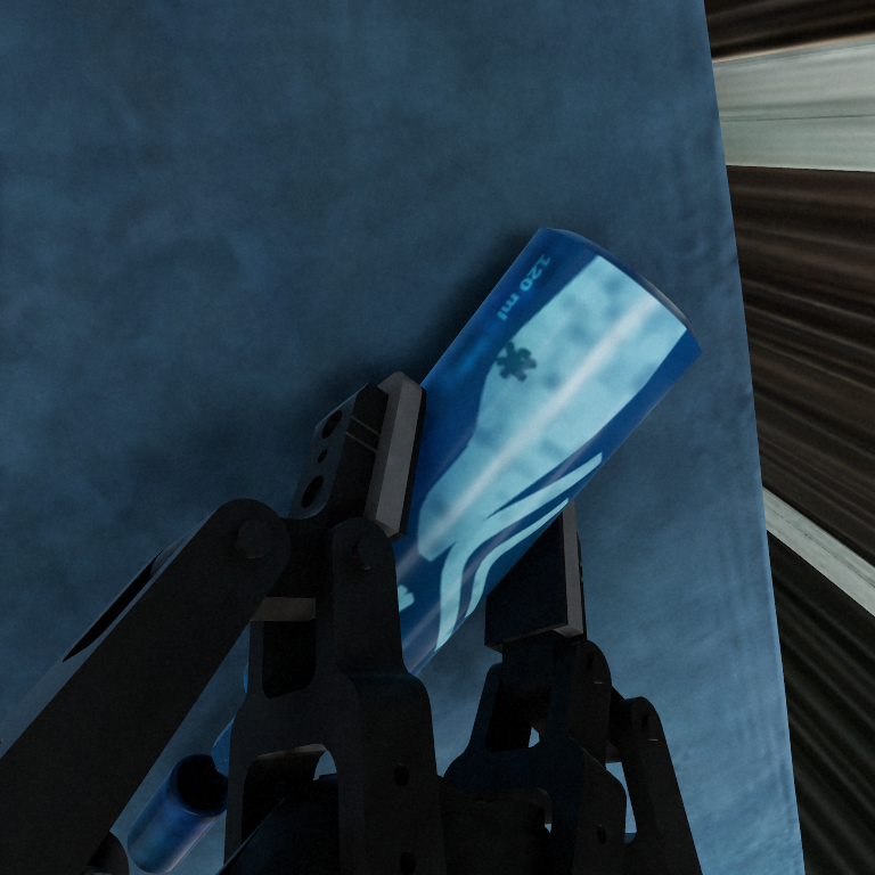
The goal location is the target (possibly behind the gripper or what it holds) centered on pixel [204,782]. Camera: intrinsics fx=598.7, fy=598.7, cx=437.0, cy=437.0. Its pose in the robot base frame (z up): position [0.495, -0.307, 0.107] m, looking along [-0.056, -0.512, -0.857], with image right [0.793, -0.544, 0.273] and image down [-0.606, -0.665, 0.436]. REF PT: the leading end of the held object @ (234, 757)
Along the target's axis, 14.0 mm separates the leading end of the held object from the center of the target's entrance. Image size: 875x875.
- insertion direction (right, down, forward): [-0.60, 0.77, 0.21]
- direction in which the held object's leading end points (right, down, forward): [-0.61, 0.77, 0.20]
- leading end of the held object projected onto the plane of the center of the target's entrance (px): (206, 792)
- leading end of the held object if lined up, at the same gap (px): (232, 747)
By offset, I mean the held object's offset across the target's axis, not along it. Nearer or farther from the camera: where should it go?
farther
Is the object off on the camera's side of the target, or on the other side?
the camera's side
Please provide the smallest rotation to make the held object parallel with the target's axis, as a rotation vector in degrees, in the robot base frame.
[0, 0, 1]
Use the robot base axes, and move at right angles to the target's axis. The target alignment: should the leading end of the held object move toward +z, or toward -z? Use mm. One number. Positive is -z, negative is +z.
2.7
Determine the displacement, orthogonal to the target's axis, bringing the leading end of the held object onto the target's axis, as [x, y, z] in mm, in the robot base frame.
[-0.2, 0.8, -2.7]
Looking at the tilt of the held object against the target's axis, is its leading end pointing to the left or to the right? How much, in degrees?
1° left
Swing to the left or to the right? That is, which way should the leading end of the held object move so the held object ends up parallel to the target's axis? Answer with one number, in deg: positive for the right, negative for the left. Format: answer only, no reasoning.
1
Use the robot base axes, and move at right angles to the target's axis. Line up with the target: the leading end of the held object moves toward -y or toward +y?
+y
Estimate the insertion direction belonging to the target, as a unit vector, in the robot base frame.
[-0.96, -0.30, 0.00]
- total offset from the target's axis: 2.9 mm
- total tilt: 1°
